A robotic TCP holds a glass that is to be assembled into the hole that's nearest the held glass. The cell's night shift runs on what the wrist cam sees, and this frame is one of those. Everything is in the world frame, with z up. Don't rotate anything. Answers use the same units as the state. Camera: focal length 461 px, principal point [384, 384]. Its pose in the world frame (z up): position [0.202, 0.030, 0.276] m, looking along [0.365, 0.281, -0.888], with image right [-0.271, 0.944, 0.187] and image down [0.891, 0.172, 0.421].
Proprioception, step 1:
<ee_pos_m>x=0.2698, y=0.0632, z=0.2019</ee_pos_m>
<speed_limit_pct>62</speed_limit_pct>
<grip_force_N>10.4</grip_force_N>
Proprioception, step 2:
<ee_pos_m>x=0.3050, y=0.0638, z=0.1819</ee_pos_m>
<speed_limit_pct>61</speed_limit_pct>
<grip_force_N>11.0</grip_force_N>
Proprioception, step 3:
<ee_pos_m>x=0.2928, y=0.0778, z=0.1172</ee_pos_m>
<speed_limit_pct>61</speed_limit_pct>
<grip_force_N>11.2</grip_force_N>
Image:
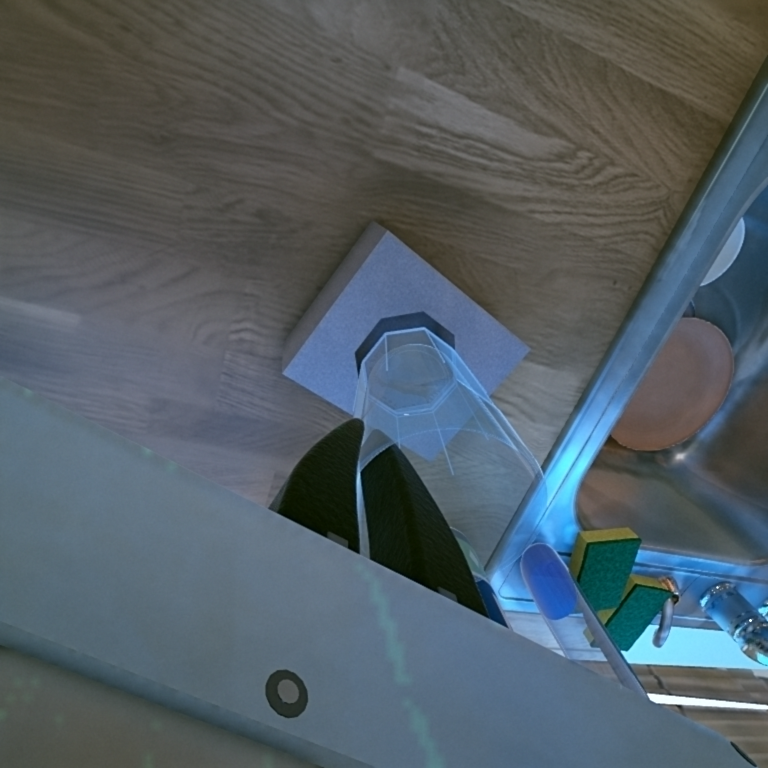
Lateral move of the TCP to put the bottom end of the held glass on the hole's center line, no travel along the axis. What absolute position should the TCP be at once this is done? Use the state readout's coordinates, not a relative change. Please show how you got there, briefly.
Now at x=0.2928, y=0.0778, z=0.1172
Move by x=-0.0042, y=-0.0020, z=0.0000
x: 0.2928 - 0.0042 = 0.2886
y: 0.0778 - 0.0020 = 0.0758
z: 0.1172 + 0.0000 = 0.1172
=> x=0.2886, y=0.0758, z=0.1172

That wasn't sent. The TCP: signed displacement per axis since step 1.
x=0.0230, y=0.0146, z=-0.0847
